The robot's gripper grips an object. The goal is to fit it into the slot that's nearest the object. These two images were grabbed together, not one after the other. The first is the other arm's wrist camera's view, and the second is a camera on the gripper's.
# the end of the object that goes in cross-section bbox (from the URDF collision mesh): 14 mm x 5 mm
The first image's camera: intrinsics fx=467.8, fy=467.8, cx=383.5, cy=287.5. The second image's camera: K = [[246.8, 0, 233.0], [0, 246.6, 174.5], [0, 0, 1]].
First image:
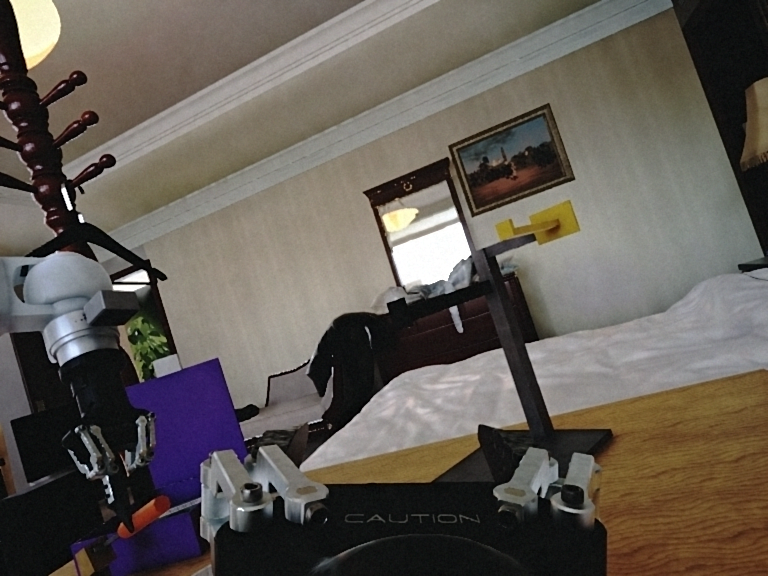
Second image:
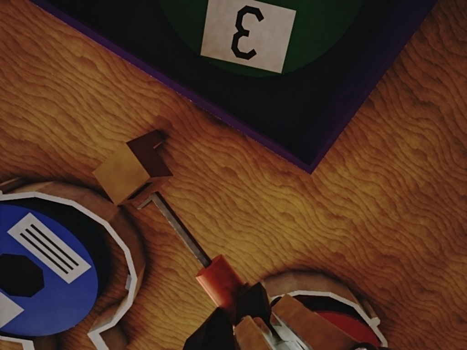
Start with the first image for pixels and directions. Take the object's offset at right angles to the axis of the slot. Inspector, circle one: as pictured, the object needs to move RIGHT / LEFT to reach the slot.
Left
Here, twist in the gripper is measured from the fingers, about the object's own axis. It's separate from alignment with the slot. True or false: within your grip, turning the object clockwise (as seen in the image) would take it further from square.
False
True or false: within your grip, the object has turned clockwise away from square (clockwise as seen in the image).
False
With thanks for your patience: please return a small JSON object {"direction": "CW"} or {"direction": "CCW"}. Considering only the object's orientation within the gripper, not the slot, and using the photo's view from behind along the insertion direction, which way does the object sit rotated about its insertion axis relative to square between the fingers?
{"direction": "CCW"}
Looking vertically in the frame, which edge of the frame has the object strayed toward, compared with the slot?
The bottom edge
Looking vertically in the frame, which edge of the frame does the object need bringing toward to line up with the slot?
The top edge
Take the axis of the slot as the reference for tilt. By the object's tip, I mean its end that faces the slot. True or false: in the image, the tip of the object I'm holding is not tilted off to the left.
False
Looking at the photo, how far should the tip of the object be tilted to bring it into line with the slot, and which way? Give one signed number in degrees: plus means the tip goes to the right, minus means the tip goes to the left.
2.1°
